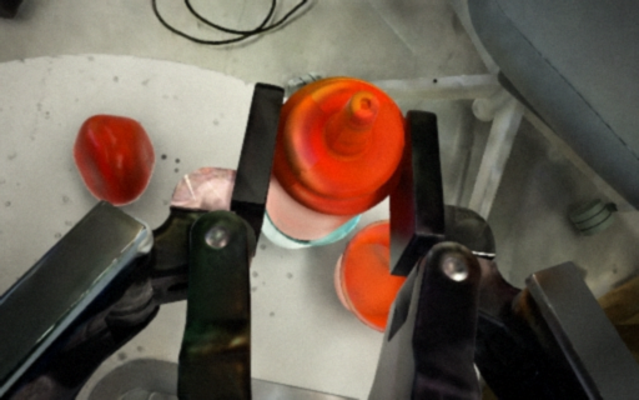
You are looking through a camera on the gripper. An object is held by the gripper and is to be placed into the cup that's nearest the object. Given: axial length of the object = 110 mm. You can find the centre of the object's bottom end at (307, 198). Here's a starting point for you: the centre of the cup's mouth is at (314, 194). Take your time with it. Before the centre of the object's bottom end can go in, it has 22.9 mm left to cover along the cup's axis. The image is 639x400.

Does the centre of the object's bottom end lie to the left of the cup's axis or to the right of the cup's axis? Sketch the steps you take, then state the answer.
Bottom at (307, 198), cup at (314, 194)
Gap along the axis ≈ 22.9 mm
Pushed straight in, it lands at (297, 208)
Its miss has a component of 16.5 px left
Scale that way ≈ 2.16 px/mm
Offset = 16.5 / 2.16 = 7.6 mm
Answer: left
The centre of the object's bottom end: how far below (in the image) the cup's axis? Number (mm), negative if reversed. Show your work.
Bottom at (307, 198), cup at (314, 194)
Gap along the axis ≈ 22.9 mm
Pushed straight in, it lands at (297, 208)
Its miss has a component of 15.3 px toward the bottom of the picture
Scale that way ≈ 2.16 px/mm
Offset = 15.3 / 2.16 = 7.1 mm
Answer: 7.1
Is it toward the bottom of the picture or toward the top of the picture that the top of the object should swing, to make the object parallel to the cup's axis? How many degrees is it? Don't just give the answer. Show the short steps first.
Bottom at (307, 198)
50 mm back along its center line: (324, 185)
If it were straight, that would be at (337, 166)
The difference has a component of 19.1 px toward the bottom of the picture
At about 3.13 px/mm, that's 19.1 / 3.13 = 6.1 mm
Its top leans asin(6.1 / 50) = 7° that way, so its bottom points toward the top of the picture
Answer: up, 7°
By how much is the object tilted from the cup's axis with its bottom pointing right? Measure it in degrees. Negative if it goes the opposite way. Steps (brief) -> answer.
Bottom at (307, 198)
50 mm back along its center line: (324, 185)
If it were straight, that would be at (337, 166)
The difference has a component of 12.4 px left
At about 3.13 px/mm, that's 12.4 / 3.13 = 4.0 mm
Its top leans asin(4.0 / 50) = 5° that way, so its bottom points right
Answer: 5
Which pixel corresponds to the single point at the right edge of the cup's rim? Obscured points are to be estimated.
(362, 196)
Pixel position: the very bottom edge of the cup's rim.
(313, 244)
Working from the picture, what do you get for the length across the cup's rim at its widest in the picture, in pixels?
100 px
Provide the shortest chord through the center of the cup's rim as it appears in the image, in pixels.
95 px
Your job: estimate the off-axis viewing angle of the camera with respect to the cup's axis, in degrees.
17°
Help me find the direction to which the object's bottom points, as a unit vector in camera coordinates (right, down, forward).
[-0.13, 0.08, 0.99]
